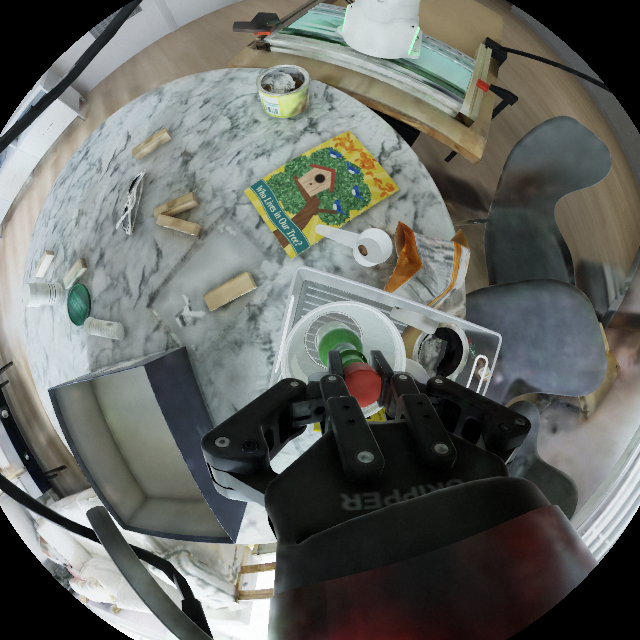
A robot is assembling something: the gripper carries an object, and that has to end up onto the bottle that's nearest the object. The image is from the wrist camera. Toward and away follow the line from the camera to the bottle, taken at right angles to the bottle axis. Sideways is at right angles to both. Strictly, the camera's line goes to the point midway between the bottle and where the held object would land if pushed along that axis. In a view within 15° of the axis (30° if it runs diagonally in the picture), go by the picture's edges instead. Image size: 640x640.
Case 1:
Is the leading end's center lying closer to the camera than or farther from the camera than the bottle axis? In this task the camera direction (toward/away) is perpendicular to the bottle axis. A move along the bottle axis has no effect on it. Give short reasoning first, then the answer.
Leading end at (357, 380), bottle at (353, 372)
Gap along the axis ≈ 32.0 mm
Pushed straight on, it lands at (350, 366)
Its miss has a component of 6.6 px closer to the camera
Scale that way ≈ 1.3 px/mm
Offset = 6.6 / 1.3 = 5.1 mm
Answer: closer
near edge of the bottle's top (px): (347, 360)
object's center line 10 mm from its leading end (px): (360, 386)
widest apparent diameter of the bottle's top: 28 px
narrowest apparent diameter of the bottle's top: 26 px
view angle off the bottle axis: 19°
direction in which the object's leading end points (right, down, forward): [-0.04, -0.13, 0.99]
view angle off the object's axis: 23°
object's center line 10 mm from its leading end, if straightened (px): (360, 385)
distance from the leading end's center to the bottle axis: 5.1 mm
